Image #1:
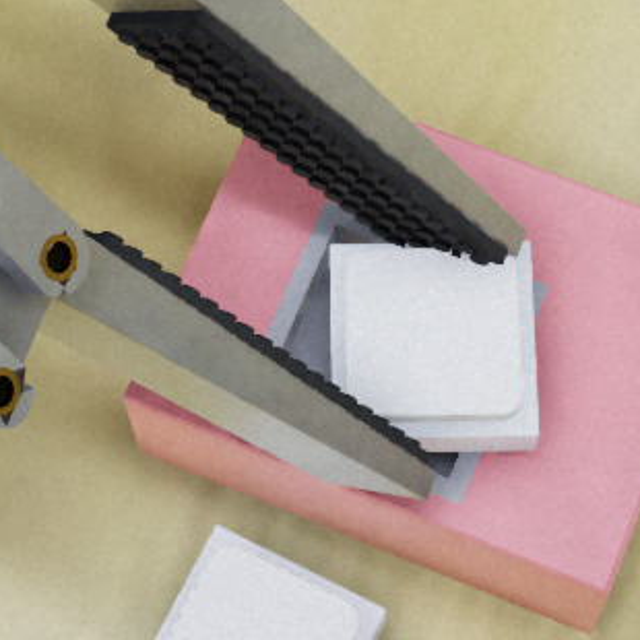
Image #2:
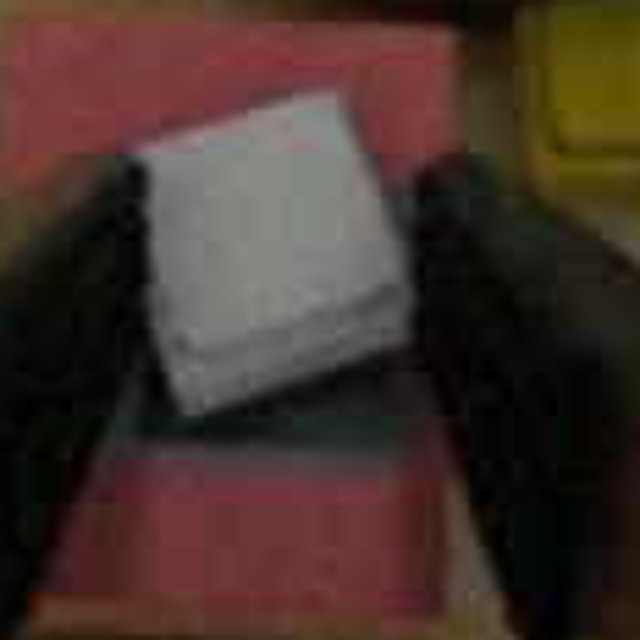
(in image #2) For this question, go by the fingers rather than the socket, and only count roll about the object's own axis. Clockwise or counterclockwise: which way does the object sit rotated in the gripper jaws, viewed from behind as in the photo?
Counterclockwise
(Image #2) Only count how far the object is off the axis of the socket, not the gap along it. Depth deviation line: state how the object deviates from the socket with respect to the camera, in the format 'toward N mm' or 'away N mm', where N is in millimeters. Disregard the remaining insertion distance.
away 6.5 mm
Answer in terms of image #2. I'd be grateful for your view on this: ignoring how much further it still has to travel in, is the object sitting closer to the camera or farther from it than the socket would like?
farther
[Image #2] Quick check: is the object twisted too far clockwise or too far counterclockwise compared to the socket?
counterclockwise
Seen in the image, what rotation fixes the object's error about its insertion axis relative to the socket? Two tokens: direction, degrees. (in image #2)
clockwise 23
